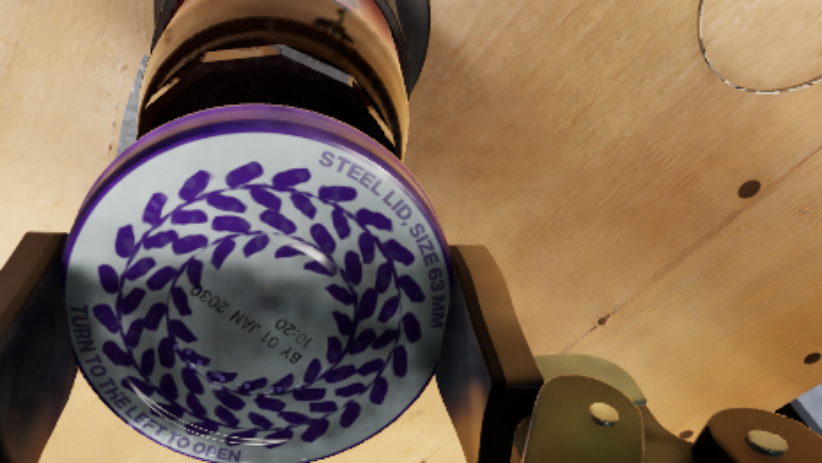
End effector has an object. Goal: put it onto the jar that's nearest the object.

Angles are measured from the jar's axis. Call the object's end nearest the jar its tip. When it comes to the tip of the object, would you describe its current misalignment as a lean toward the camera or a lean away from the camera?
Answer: Away
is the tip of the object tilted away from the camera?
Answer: yes
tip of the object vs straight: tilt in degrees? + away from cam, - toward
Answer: +9°
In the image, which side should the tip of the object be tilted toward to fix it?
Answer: Right
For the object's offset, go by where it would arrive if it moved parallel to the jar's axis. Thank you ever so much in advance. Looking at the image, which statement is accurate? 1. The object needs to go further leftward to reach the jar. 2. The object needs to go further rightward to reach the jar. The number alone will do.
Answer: 1
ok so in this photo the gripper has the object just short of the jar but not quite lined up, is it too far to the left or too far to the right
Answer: too far to the right
